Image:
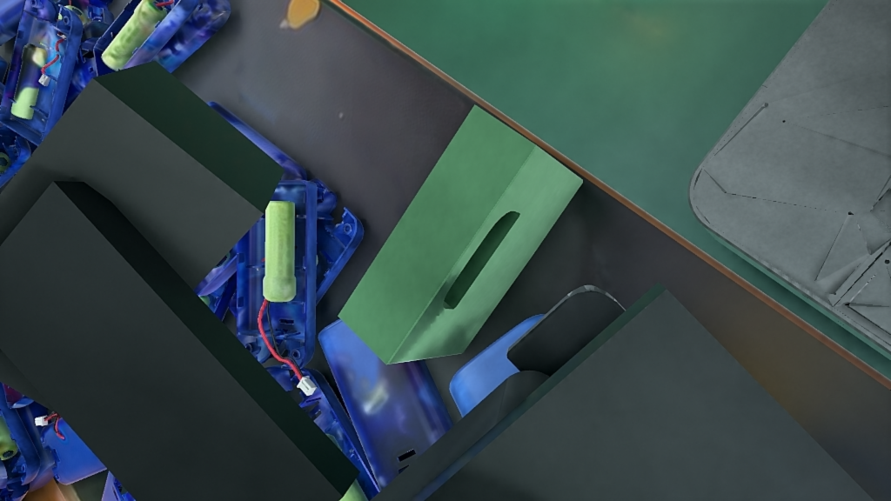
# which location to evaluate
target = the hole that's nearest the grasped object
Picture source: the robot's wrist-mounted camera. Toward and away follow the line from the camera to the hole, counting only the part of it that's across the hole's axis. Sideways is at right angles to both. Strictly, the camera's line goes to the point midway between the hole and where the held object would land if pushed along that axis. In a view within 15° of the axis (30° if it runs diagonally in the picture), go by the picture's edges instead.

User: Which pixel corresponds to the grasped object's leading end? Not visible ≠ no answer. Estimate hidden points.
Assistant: (497, 350)
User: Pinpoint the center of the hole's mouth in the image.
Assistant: (478, 260)
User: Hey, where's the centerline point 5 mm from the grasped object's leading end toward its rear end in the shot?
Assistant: (504, 360)
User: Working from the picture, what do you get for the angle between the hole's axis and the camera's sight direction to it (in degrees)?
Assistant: 68 degrees
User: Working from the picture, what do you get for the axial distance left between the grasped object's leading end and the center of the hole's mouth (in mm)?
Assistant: 27.9 mm
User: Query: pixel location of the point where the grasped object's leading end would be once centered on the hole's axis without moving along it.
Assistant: (537, 308)
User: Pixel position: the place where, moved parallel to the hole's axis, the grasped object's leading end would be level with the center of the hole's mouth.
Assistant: (440, 298)
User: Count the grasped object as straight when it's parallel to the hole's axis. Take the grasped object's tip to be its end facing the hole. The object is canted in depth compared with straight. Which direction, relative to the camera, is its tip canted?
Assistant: Away from the camera
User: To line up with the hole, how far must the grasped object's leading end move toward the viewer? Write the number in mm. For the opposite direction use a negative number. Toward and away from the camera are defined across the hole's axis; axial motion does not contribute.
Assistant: -4.8
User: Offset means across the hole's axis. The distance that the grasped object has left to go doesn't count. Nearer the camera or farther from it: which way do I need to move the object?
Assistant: Farther from it.
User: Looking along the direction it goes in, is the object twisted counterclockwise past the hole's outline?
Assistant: No.
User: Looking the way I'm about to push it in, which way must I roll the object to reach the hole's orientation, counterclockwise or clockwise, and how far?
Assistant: Counterclockwise, 16°.
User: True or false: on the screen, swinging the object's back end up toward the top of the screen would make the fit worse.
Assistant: False
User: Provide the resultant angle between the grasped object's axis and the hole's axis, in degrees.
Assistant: 27 degrees
